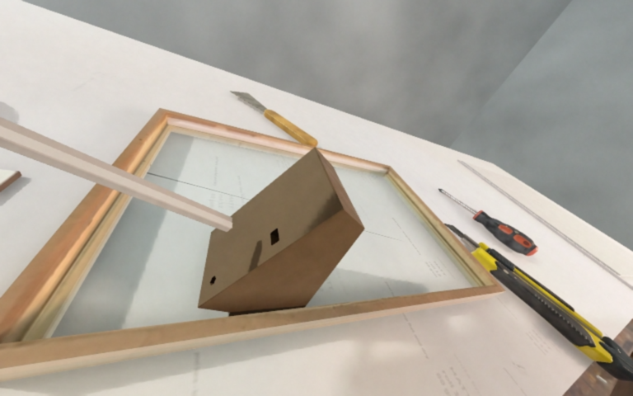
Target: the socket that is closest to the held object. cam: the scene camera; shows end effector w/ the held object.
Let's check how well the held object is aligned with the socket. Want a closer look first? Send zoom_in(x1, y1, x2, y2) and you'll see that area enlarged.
zoom_in(180, 150, 330, 300)
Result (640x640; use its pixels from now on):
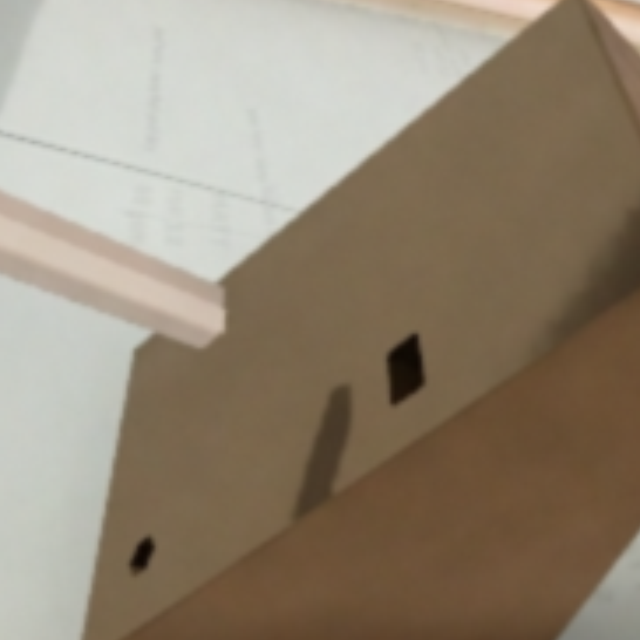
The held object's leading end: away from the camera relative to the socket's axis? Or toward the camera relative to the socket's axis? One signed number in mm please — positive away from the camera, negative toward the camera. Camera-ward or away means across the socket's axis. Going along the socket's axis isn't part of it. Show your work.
Leading end at (214, 318), socket at (405, 368)
Gap along the axis ≈ 14.4 mm
Pushed straight in, it lands at (343, 378)
Its miss has a component of 49.5 px away from the camera
Scale that way ≈ 6.14 px/mm
Offset = 49.5 / 6.14 = 8.1 mm
=> 8.1
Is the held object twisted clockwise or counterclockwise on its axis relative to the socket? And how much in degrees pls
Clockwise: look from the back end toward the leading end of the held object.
3° clockwise
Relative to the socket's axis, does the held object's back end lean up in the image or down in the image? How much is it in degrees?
3° down
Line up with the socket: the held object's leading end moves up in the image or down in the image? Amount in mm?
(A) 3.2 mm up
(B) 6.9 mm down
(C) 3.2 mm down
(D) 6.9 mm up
A
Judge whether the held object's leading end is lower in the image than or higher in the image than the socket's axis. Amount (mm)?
3.2 mm lower
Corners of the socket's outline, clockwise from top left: (386, 353), (418, 330), (425, 385), (391, 409)
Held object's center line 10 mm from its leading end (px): (100, 271)
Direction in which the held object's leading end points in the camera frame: [0.63, 0.45, 0.64]
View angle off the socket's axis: 54°
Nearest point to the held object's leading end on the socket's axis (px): (275, 302)
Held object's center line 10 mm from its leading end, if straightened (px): (104, 267)
